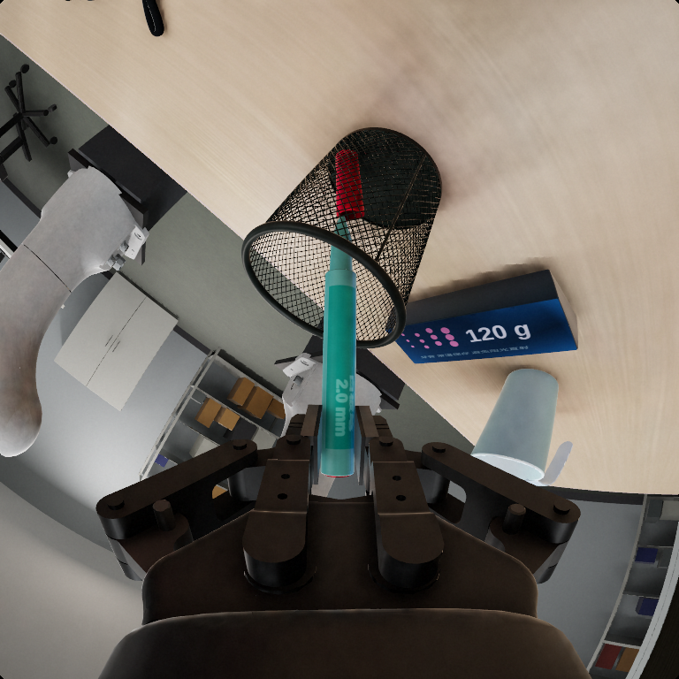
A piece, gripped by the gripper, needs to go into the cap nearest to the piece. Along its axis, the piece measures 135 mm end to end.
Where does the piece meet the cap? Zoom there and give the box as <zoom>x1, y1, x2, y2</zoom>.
<zoom>290, 180, 390, 280</zoom>
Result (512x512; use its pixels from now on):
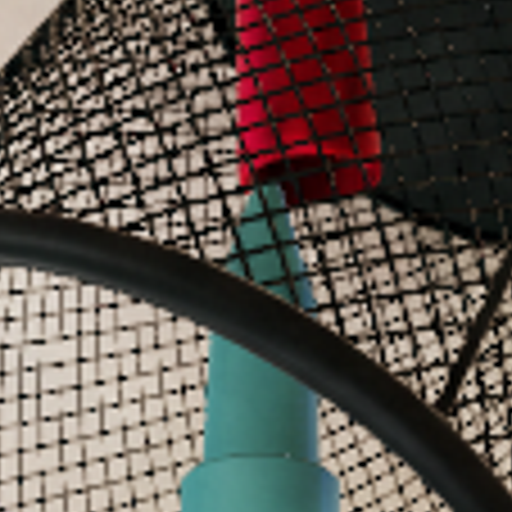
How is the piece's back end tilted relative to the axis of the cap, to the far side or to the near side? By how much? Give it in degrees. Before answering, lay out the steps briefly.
If it were straight, the piece would be seen about 66° from end-on
It's seen about 58° from end-on
Its back end leans 66 - 58 = 8° to the near side, so its leading end points to the far side
Answer: 8° to the near side
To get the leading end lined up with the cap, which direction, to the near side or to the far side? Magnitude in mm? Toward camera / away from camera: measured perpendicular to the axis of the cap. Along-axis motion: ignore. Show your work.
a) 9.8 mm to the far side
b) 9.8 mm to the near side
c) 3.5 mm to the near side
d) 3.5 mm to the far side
Leading end at x=266, y=186, cap at x=310, y=179
Gap along the axis ≈ 4.8 mm
Pushed straight in, it lands at x=264, y=146
Its miss has a component of 35.5 px to the near side
Scale that way ≈ 3.62 px/mm
Offset = 35.5 / 3.62 = 9.8 mm
Answer: a
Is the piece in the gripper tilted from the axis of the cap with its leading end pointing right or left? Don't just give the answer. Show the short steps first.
Leading end at x=266, y=186
30 mm back along its center line: x=261, y=435
If it were straight, that would be at x=279, y=449
The difference has a component of 16.2 px left
At about 9.76 px/mm, that's 16.2 / 9.76 = 1.7 mm
Its back end leans asin(1.7 / 30) = 3° that way, so its leading end points right
Answer: right
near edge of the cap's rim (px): x=309, y=154
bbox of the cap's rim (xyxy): [249, 154, 370, 203]
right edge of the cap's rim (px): x=371, y=177
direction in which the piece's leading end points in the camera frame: [0.02, -0.98, 0.19]
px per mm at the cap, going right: 8.8
